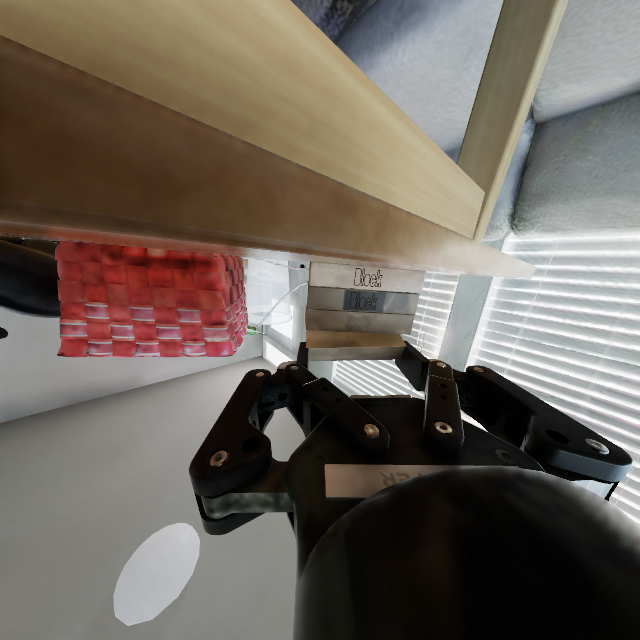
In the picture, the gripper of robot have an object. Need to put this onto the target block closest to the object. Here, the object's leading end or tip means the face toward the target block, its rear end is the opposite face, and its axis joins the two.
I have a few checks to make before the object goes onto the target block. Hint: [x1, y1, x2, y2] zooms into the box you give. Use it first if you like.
[260, 230, 480, 450]
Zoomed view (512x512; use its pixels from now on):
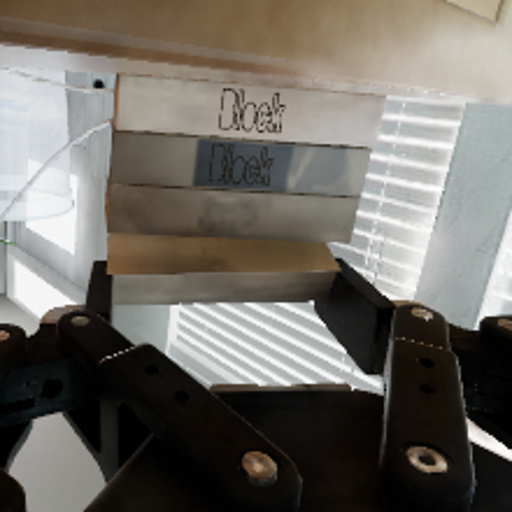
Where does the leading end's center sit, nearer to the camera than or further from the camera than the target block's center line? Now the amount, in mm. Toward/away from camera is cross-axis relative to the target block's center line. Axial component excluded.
Can't tell exactly from this view: probably between 3.0 mm further and 14.0 mm further. A closer look or another angle would help.
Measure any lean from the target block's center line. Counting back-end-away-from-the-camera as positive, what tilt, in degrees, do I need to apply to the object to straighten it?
-21 degrees
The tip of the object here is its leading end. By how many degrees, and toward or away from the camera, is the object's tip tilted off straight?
21 degrees, toward the camera.
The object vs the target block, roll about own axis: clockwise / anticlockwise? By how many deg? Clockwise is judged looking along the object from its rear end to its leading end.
Anticlockwise, 3°
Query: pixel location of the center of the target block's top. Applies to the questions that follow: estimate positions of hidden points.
(221, 226)
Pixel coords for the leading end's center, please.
(218, 247)
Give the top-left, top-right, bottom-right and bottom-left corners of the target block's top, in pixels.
(103, 209), (314, 220), (352, 244), (105, 233)
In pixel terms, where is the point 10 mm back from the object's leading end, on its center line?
(215, 268)
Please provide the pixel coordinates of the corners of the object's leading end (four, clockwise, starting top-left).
(108, 226), (316, 223), (342, 270), (106, 274)
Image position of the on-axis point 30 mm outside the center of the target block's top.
(210, 310)
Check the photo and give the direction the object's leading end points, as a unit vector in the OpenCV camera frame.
[0.01, -0.81, -0.59]
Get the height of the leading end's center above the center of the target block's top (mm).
8.8 mm
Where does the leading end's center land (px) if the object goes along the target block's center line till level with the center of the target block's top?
(222, 222)
